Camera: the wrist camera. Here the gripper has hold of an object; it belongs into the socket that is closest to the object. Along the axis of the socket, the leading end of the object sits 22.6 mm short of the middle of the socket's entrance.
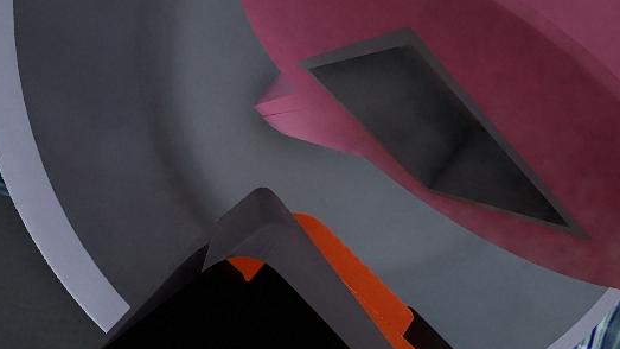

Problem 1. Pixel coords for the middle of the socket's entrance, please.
(421, 137)

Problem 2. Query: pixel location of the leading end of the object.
(326, 259)

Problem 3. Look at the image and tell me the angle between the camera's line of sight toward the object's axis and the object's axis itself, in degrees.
77

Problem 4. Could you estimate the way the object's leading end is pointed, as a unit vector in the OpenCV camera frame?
[0.58, -0.75, 0.32]

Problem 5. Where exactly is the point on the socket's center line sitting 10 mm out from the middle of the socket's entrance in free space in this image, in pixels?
(379, 191)

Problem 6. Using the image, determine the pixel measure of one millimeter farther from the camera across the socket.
2.2

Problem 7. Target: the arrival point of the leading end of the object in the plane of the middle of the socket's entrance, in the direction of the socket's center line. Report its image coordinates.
(405, 159)

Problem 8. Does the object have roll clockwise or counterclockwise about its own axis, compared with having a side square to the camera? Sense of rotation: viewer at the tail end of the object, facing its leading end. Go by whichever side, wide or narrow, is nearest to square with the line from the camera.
Clockwise

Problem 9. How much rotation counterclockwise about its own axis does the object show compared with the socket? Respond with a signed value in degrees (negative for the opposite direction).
0

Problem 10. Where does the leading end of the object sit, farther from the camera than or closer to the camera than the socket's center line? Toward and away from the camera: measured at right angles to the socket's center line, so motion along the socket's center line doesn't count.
Farther

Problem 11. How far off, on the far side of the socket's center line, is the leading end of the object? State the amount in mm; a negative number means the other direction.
14.9

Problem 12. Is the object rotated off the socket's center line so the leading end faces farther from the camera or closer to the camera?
Farther

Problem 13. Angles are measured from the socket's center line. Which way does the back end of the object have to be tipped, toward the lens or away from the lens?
Away from the lens

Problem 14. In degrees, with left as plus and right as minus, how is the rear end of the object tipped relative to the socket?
-2°
